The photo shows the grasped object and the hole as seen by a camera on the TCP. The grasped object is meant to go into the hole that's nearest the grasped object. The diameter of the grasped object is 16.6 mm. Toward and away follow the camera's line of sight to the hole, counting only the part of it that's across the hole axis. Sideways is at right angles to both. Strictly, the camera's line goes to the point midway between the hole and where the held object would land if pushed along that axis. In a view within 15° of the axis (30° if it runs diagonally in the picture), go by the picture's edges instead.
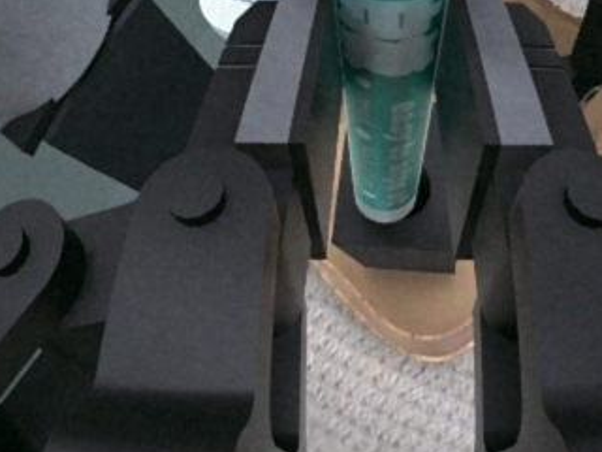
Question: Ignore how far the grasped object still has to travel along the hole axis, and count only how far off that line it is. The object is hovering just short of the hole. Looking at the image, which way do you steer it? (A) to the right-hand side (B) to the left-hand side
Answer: A
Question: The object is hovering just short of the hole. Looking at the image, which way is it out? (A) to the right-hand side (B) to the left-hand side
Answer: B
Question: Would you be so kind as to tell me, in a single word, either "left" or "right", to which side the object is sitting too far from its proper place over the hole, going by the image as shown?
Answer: left
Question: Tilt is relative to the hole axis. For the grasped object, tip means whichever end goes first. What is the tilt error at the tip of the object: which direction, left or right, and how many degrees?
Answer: Left, 10°
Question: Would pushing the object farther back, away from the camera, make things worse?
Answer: No
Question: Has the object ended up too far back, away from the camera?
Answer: No
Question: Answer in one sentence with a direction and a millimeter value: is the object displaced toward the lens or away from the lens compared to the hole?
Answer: It is displaced 1.4 mm toward the lens.
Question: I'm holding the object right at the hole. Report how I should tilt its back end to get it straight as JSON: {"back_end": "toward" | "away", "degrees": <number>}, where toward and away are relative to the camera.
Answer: {"back_end": "toward", "degrees": 2}
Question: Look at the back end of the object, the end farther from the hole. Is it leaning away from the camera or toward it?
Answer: Away
